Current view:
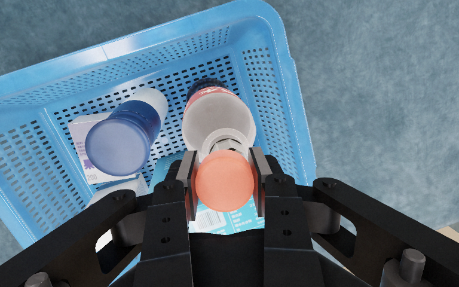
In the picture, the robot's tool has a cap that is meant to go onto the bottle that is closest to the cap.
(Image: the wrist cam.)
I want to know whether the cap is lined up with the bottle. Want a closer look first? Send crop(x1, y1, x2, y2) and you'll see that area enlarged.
crop(170, 120, 270, 220)
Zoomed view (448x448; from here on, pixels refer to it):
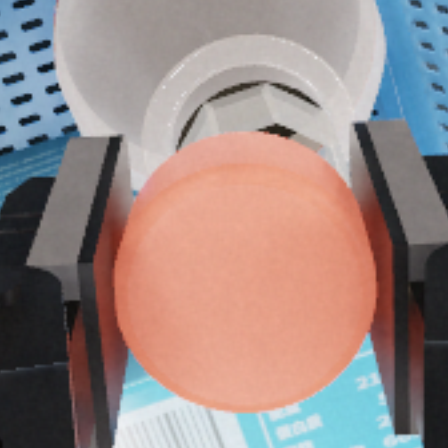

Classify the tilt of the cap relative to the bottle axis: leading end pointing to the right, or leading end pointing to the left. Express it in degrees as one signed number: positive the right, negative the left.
5

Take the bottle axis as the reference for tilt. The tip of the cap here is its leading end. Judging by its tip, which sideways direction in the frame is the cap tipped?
Right

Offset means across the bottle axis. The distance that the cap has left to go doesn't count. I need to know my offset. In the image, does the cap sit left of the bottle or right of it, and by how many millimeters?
Left of it, 5 mm

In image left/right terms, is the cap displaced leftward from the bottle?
Yes

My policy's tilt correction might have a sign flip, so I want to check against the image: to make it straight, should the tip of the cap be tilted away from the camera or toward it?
The tip should be tilted toward the camera.

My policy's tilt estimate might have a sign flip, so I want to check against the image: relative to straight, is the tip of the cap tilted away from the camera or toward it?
The tip is tilted away from the camera.

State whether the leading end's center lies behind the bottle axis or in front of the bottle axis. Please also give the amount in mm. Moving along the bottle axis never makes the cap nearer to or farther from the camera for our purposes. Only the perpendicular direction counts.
In front, 2 mm

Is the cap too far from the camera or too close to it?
Too close to the camera, by 2 mm.

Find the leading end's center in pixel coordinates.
(245, 243)

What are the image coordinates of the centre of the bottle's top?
(269, 197)

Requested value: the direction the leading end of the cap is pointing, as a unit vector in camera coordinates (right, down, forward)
[-0.01, -0.24, 0.97]

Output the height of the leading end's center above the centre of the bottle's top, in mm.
14 mm

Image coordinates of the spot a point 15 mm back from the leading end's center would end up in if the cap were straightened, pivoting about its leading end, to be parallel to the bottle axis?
(261, 302)

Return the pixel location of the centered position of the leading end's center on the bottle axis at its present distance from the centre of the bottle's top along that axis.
(284, 245)

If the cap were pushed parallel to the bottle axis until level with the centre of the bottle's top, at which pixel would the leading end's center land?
(233, 196)
